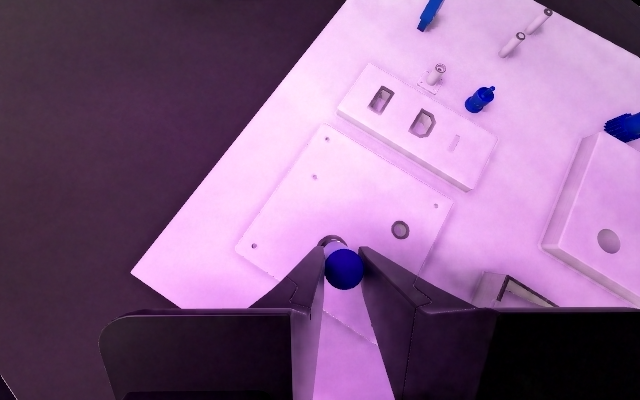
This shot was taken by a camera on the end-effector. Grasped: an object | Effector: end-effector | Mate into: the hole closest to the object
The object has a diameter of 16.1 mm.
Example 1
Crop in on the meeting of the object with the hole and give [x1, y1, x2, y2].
[300, 200, 400, 300]
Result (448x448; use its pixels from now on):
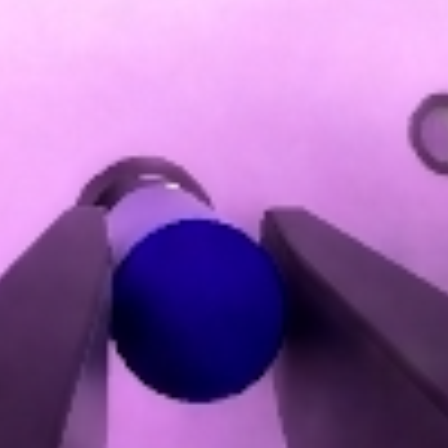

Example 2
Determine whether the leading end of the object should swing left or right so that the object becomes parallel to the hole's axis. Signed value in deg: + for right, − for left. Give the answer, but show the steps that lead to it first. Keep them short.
Leading end at (159, 245)
30 mm back along its center line: (179, 278)
If it were straight, that would be at (195, 249)
The difference has a component of 16.1 px left
At about 9.3 px/mm, that's 16.1 / 9.3 = 1.7 mm
Its tail end leans asin(1.7 / 30) = 3° that way, so its leading end points right
Answer: -3

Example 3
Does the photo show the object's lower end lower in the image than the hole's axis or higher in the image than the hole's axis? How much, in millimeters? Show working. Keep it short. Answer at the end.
Leading end at (159, 245), hole at (144, 233)
Gap along the axis ≈ 13.1 mm
Pushed straight in, it lands at (148, 244)
Its miss has a component of 11.0 px down in the image
Scale that way ≈ 7.0 px/mm
Offset = 11.0 / 7.0 = 1.6 mm
Answer: 1.6 mm lower

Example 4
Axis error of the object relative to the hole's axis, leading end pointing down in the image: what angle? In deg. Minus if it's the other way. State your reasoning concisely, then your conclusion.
Leading end at (159, 245)
30 mm back along its center line: (179, 278)
If it were straight, that would be at (195, 249)
The difference has a component of 29.6 px down in the image
At about 9.66 px/mm, that's 29.6 / 9.66 = 3.1 mm
Its tail end leans asin(3.1 / 30) = 6° that way, so its leading end points up in the image
Answer: -6
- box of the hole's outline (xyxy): [85, 174, 201, 293]
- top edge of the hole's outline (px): (143, 173)
